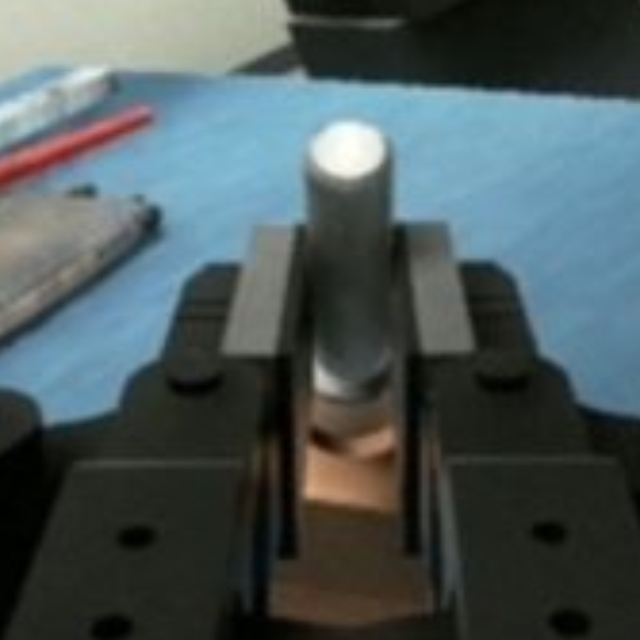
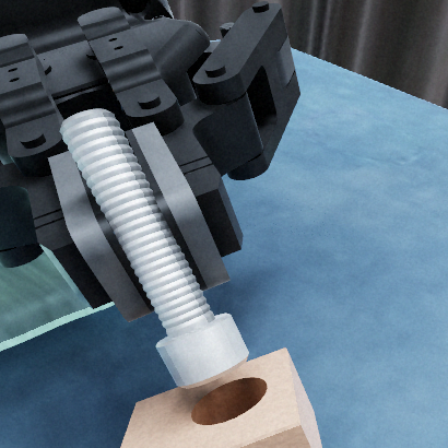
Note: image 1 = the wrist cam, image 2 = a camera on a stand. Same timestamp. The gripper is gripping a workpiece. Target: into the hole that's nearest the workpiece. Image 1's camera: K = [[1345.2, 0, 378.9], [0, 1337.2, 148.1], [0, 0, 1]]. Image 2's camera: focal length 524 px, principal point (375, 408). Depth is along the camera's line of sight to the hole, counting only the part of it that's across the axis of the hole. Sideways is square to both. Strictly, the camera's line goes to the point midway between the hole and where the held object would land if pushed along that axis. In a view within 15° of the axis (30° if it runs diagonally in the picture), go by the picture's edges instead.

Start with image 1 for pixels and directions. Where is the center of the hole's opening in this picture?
(353, 409)
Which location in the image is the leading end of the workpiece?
(353, 389)
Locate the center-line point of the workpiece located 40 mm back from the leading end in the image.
(349, 204)
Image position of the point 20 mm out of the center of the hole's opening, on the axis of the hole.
(353, 304)
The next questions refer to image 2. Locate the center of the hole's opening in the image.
(229, 400)
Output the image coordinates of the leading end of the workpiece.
(215, 372)
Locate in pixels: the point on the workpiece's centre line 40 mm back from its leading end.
(113, 174)
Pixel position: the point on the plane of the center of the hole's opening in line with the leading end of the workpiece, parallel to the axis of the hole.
(228, 396)
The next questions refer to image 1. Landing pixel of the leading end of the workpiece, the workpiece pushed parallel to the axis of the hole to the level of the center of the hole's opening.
(353, 419)
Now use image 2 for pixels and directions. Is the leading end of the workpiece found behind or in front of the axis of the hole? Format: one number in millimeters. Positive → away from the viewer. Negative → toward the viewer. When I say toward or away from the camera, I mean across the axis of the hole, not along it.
1.9
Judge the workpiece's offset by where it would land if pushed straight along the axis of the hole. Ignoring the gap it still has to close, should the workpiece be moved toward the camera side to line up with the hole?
Yes
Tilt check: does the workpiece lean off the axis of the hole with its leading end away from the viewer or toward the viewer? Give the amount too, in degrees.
toward, 11.9°
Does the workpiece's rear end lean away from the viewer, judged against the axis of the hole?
yes
